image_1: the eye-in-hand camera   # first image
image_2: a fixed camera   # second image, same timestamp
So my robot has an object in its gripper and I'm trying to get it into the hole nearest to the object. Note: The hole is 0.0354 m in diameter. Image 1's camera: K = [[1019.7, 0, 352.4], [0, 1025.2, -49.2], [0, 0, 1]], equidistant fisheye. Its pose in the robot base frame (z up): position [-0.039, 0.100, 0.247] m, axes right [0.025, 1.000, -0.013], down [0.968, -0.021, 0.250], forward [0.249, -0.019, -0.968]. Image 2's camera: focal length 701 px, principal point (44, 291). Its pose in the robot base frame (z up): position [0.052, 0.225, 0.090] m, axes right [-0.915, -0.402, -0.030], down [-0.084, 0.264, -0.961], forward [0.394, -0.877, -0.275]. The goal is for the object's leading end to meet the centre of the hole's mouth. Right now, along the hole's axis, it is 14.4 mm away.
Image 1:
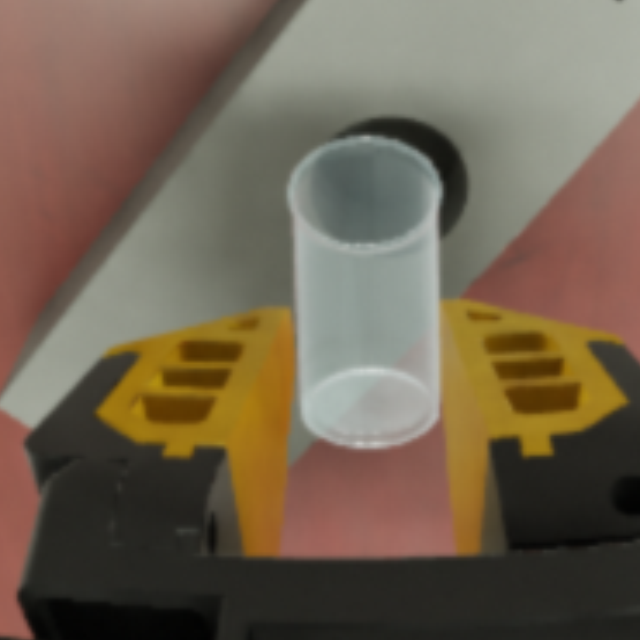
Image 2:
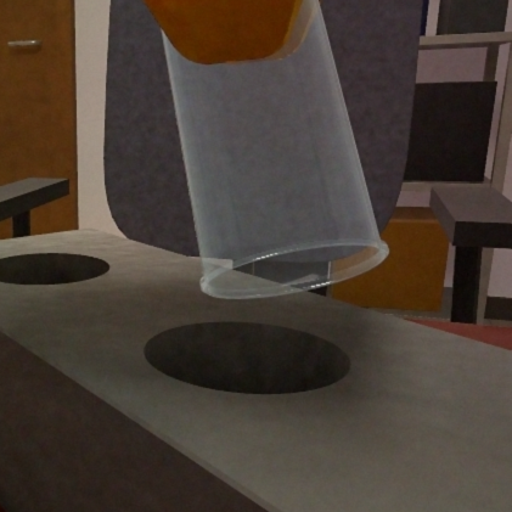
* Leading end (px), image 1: (364, 193)
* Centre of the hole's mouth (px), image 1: (389, 189)
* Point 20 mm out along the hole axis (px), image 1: (391, 234)
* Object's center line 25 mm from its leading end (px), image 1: (367, 282)
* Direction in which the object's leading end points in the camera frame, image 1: [-0.01, -0.49, 0.87]
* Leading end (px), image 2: (290, 270)
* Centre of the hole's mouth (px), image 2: (243, 353)
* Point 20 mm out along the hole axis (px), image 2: (249, 243)
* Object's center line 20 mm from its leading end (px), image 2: (267, 159)
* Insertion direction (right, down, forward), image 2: [0.03, 0.96, 0.28]
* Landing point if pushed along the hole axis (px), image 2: (285, 347)
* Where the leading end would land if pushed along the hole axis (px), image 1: (364, 162)
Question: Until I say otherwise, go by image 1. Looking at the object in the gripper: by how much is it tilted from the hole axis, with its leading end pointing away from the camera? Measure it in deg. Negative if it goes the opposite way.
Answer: -15
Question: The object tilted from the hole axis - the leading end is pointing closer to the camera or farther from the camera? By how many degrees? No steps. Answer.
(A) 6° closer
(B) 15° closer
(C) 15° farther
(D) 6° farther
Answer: B
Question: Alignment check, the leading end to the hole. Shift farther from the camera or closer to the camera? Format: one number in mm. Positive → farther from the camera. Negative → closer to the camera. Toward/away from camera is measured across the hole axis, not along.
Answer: 6.7
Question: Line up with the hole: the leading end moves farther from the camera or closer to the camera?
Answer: Farther
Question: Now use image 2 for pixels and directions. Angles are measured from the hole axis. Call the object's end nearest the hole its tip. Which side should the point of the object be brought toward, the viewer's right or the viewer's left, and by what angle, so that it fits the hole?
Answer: The viewer's left, 15°
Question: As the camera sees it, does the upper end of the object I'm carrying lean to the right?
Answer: No
